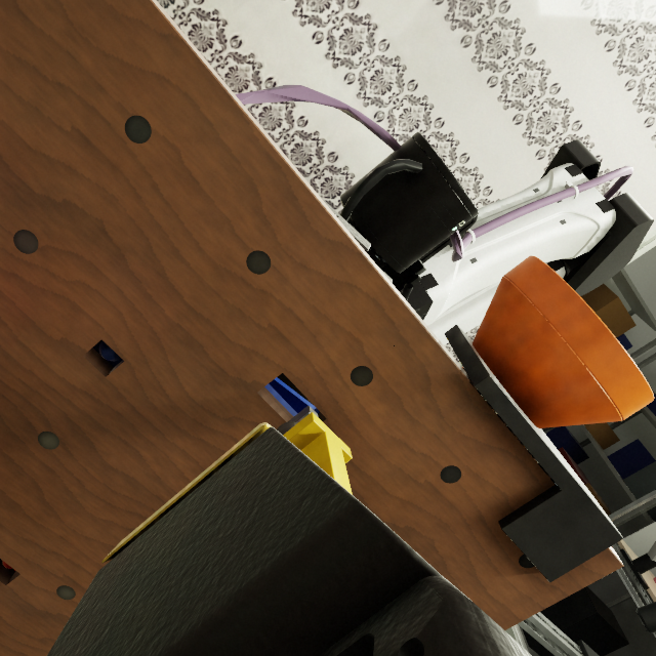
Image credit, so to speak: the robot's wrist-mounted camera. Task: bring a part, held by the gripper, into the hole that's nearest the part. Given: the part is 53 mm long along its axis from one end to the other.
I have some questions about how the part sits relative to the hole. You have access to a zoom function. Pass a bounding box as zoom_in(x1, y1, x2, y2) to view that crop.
zoom_in(230, 360, 350, 480)
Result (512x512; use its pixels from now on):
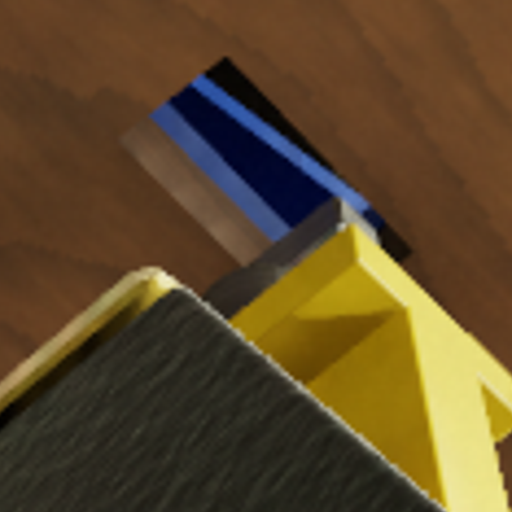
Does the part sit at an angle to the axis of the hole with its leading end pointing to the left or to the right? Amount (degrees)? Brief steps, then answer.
Leading end at (258, 292)
10 mm back along its center line: (266, 383)
If it were straight, that would be at (243, 386)
The difference has a component of 21.8 px to the right
At about 17.57 px/mm, that's 21.8 / 17.57 = 1.2 mm
Its back end leans asin(1.2 / 10) = 7° that way, so its leading end points to the left
So: Left, 7°
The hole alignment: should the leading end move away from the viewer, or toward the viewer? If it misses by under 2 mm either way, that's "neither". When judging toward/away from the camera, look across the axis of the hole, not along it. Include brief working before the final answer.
Leading end at (258, 292), hole at (267, 195)
Gap along the axis ≈ 7.1 mm
Pushed straight in, it lands at (267, 232)
Its miss has a component of 36.3 px away from the viewer
Scale that way ≈ 13.79 px/mm
Offset = 36.3 / 13.79 = 2.6 mm
So: Toward
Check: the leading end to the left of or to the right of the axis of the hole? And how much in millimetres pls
Right, 0.4 mm
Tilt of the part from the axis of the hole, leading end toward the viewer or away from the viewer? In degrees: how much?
Away, 2°
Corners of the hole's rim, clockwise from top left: (119, 138), (225, 57), (412, 251), (307, 327)
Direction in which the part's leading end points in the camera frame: [-0.11, -0.36, 0.93]
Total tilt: 7°
